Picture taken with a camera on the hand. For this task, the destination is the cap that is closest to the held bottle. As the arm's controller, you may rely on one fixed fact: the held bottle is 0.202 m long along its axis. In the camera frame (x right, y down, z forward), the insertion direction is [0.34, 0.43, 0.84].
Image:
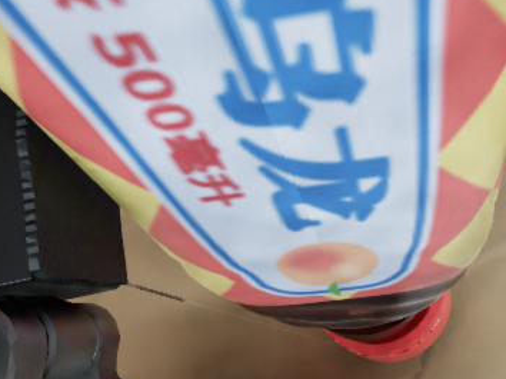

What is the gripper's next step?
Swing the held bottle's back end 10° left and 3° down in the image, pivoting on its bottom. Move the held bottle 2.1 mm right and 0.5 mm up in the image. Then slide it straight in.
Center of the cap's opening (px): (376, 284)
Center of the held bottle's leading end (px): (364, 282)
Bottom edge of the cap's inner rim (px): (378, 344)
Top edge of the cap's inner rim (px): (373, 229)
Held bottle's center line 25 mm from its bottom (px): (354, 246)
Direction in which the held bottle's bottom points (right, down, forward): [0.16, 0.50, 0.85]
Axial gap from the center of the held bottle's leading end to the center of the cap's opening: 4.8 mm
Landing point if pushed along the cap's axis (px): (369, 287)
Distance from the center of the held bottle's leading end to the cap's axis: 2.2 mm
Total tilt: 11°
